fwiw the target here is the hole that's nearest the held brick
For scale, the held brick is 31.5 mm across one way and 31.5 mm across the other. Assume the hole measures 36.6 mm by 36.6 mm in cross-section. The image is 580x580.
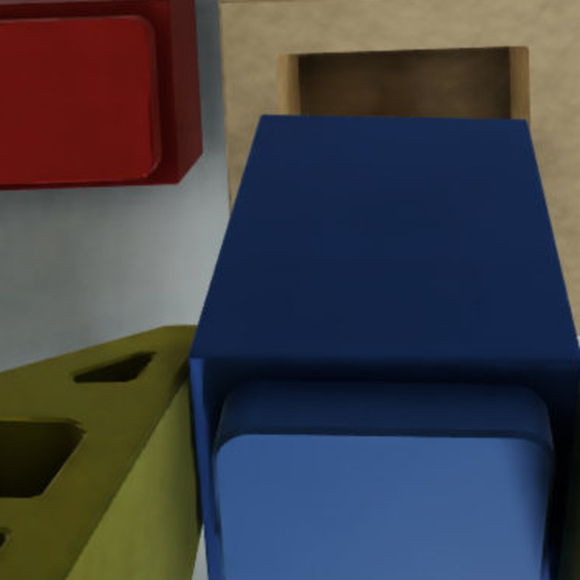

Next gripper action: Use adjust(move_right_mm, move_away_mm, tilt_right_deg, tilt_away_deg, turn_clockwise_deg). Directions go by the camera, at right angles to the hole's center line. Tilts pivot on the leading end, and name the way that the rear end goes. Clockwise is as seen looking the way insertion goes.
adjust(1.8, -0.7, 0, -17, -3)

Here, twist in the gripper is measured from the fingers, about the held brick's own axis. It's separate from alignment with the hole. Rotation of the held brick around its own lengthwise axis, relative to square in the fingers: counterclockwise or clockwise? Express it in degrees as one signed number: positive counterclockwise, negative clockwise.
1

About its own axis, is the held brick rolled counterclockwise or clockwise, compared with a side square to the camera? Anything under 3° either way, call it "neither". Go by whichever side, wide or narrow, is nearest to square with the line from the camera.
neither

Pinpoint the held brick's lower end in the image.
[392, 227]

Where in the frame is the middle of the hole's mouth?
[406, 173]

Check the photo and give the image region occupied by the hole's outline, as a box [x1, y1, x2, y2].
[275, 45, 534, 299]

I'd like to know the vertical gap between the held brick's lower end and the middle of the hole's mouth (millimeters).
20.9

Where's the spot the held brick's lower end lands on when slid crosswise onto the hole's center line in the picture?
[406, 222]

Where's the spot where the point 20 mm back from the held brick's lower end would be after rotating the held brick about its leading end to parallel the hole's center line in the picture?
[389, 295]
